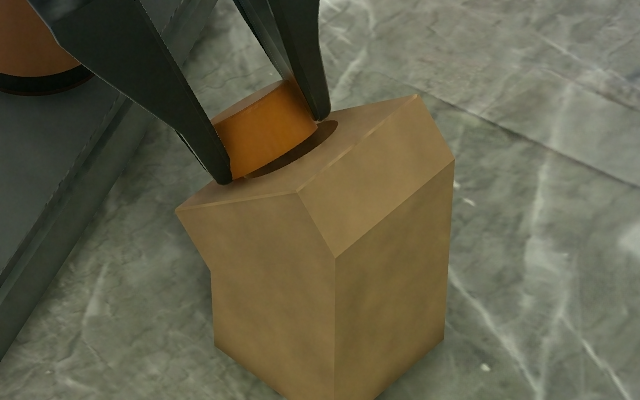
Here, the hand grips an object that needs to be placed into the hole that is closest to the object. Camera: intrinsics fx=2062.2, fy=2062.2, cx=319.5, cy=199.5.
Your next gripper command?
Tilt the object's rear end 5° to the near side, pivoting on its leading end. Shift the object 4.8 mm right. Then guide it straight in.
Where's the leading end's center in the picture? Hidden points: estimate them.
(272, 153)
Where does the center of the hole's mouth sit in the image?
(290, 149)
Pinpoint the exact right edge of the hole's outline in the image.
(337, 121)
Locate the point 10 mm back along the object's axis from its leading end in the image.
(253, 121)
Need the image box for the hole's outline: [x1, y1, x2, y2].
[243, 120, 337, 178]
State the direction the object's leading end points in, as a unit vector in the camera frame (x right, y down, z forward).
[0.50, 0.85, 0.16]
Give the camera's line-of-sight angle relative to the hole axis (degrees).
77
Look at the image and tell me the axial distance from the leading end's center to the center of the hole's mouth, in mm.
1.6
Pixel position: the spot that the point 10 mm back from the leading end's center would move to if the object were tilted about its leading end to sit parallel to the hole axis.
(253, 121)
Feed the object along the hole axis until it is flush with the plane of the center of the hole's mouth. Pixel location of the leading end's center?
(275, 158)
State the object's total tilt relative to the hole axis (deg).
5
